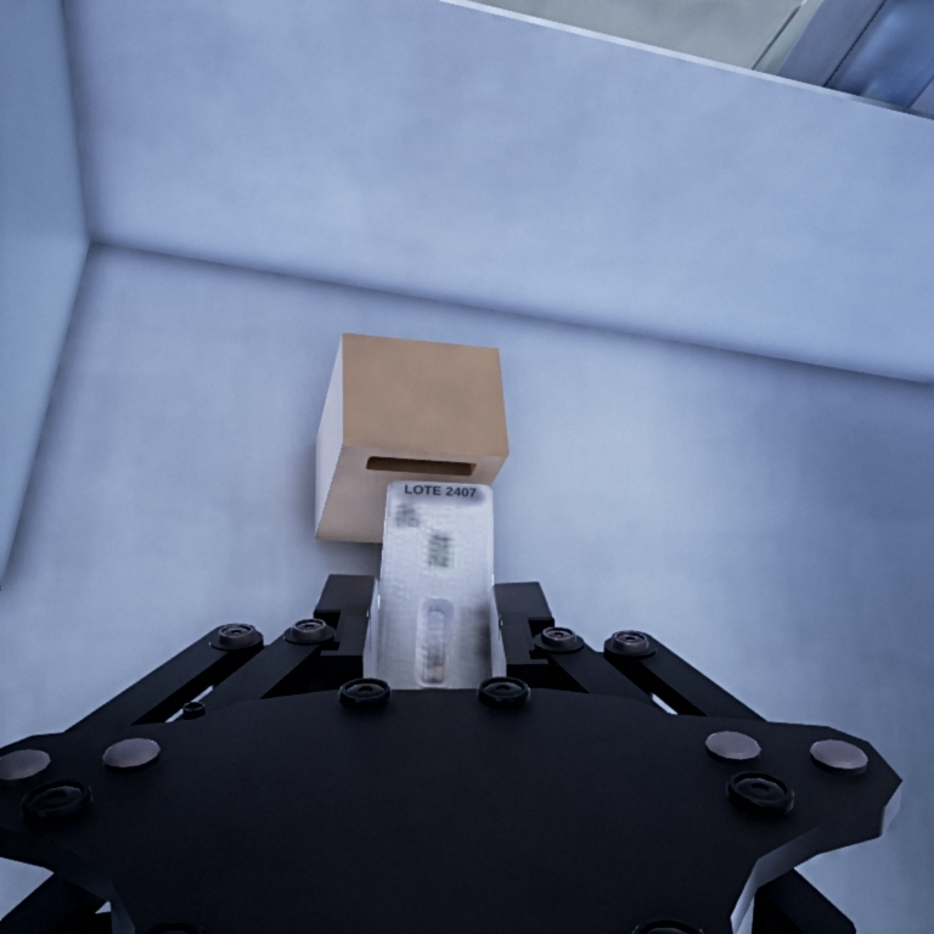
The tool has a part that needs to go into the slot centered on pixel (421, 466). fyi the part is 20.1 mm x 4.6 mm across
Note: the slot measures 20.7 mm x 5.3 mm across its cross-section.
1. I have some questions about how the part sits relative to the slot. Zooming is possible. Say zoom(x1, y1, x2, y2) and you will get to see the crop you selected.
zoom(310, 370, 700, 760)
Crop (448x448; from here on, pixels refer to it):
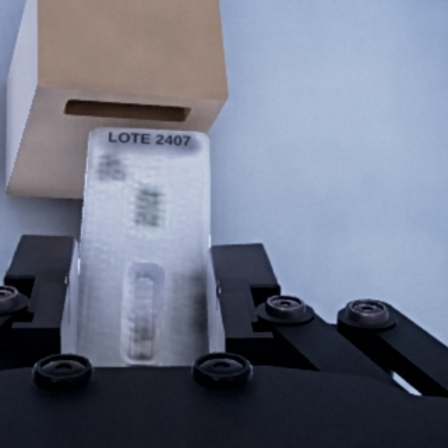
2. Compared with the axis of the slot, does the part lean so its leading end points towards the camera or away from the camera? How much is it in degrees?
10 deg away
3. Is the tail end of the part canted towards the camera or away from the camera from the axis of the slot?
towards
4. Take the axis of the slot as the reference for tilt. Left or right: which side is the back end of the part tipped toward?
Left
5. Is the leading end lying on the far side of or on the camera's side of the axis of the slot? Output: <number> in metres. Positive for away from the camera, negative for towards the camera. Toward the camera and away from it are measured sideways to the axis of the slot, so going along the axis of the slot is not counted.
0.0058
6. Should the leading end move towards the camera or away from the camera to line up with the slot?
towards
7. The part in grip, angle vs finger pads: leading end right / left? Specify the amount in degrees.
1 deg right
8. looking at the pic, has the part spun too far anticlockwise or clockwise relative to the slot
anticlockwise
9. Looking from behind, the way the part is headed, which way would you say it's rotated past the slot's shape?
Counterclockwise.
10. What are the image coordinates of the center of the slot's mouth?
(127, 111)
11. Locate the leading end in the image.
(149, 136)
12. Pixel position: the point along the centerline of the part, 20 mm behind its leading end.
(145, 237)
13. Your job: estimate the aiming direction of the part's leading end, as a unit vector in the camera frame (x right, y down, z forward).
[0.01, -0.79, 0.62]
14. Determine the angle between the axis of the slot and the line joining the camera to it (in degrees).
61
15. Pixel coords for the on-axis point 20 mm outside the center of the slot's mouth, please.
(133, 223)
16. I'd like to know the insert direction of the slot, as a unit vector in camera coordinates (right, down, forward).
[-0.07, -0.88, 0.47]
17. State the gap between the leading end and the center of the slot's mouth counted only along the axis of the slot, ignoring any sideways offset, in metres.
0.0018
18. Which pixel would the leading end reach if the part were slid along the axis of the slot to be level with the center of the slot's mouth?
(148, 126)
